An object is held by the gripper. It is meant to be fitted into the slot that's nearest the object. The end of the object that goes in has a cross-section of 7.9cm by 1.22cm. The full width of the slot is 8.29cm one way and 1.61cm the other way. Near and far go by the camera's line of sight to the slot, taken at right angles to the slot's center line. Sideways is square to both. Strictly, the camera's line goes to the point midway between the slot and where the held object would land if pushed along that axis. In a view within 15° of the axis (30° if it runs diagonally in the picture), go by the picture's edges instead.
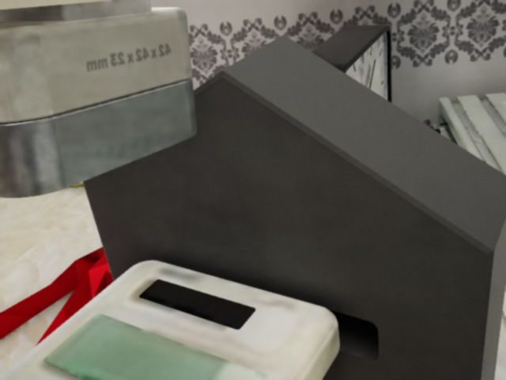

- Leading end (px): (236, 293)
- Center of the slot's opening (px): (258, 307)
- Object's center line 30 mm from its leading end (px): (180, 354)
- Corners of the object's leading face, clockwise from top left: (150, 255), (336, 307), (338, 337), (157, 281)
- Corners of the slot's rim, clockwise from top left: (157, 260), (378, 323), (378, 363), (166, 295)
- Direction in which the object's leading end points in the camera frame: [0.52, -0.46, 0.72]
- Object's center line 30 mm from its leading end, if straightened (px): (181, 355)
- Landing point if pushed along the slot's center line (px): (240, 287)
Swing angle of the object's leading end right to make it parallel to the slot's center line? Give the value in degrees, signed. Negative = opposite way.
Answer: -1.1
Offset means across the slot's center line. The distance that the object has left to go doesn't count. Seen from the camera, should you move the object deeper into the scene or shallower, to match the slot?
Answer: Deeper
